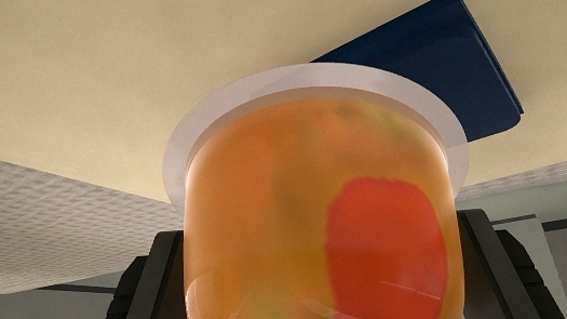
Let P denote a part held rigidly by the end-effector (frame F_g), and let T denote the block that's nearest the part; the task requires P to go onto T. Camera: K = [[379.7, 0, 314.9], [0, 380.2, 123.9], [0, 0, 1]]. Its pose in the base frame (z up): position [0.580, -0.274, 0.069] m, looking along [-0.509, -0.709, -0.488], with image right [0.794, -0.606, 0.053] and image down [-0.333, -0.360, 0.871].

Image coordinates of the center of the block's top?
(408, 121)
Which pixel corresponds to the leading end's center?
(315, 191)
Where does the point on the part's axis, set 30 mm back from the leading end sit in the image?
(322, 291)
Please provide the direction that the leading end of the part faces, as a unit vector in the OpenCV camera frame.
[-0.05, -0.68, 0.73]
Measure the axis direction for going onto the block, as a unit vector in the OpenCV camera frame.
[-0.05, -0.87, 0.49]
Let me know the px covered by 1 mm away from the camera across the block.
1.5
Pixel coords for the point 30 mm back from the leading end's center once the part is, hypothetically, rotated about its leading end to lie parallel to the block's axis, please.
(321, 301)
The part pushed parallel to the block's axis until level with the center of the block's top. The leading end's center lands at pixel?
(312, 132)
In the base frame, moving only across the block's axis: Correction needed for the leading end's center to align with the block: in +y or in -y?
-y
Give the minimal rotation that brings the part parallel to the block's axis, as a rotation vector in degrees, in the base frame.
[14, -11, 0]
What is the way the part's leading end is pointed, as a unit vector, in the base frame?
[-0.19, -0.25, -0.95]
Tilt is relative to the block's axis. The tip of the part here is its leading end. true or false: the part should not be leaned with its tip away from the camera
true
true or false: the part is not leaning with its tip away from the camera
false
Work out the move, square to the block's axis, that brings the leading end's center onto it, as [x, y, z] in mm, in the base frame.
[27.1, -15.0, 0.0]
